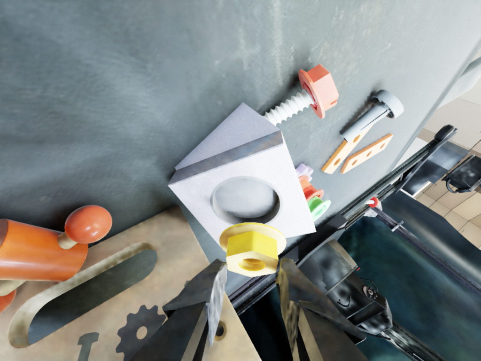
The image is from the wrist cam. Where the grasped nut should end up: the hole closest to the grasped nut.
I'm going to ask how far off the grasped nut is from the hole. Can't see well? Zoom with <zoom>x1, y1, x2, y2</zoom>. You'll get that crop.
<zoom>140, 130, 310, 300</zoom>
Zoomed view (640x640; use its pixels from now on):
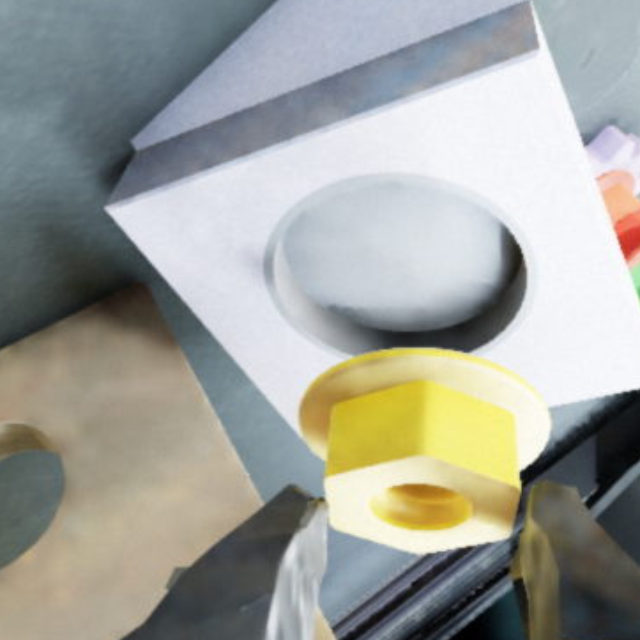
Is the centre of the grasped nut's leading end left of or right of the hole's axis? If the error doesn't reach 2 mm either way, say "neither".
Right
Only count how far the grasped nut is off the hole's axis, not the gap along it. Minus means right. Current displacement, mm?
-4.7 mm
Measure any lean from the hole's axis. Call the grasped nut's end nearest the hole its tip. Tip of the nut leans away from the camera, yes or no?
No
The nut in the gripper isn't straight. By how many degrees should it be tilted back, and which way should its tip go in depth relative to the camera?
4.1°, tip away from the camera
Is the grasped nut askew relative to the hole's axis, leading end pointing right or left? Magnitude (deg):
0.6° left
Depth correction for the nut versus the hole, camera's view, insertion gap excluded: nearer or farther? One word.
nearer
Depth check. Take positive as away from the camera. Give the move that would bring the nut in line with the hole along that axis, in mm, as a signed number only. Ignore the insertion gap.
-4.1
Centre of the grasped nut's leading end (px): [422, 419]
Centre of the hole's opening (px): [398, 282]
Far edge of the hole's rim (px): [395, 364]
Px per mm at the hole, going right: 6.3
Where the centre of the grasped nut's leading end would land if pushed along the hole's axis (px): [426, 302]
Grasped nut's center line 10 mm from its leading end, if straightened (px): [420, 485]
